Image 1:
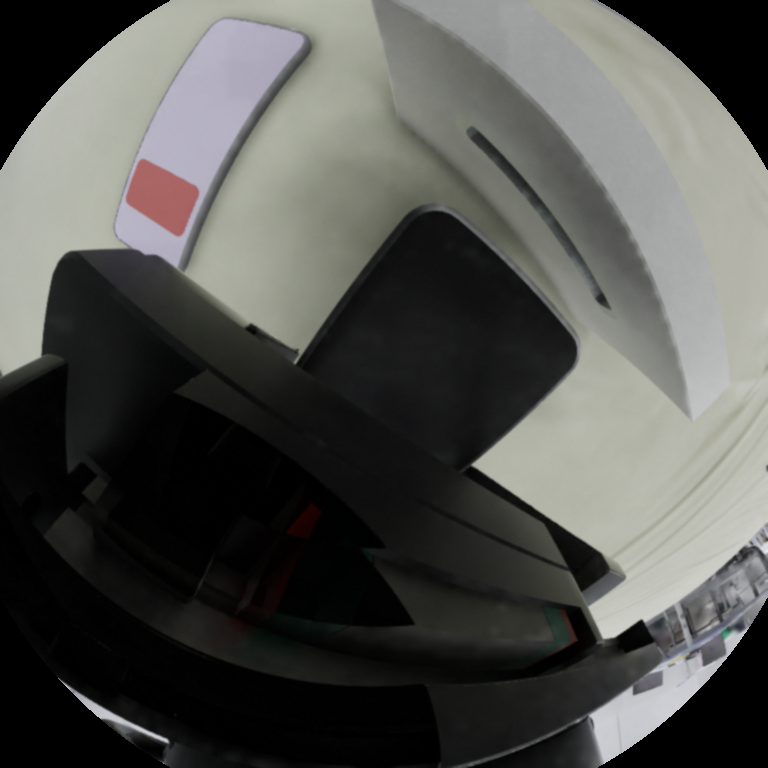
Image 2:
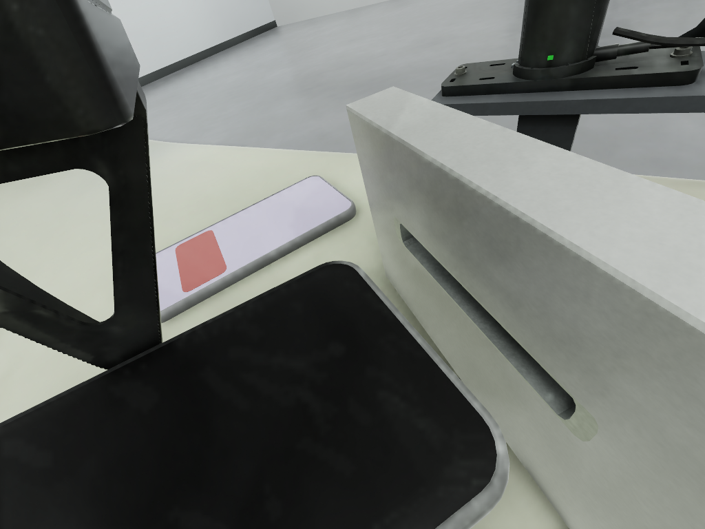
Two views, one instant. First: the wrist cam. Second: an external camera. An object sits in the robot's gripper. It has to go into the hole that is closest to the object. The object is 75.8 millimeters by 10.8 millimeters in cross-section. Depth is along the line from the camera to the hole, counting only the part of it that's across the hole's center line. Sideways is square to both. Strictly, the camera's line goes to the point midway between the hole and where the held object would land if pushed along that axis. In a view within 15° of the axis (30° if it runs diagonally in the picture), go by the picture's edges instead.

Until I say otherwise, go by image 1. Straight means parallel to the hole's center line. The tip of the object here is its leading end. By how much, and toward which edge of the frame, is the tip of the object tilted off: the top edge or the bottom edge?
7° toward the top edge

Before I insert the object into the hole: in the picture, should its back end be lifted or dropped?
Lifted

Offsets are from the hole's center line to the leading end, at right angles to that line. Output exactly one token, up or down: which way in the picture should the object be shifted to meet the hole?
up

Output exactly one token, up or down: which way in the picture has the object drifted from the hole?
down
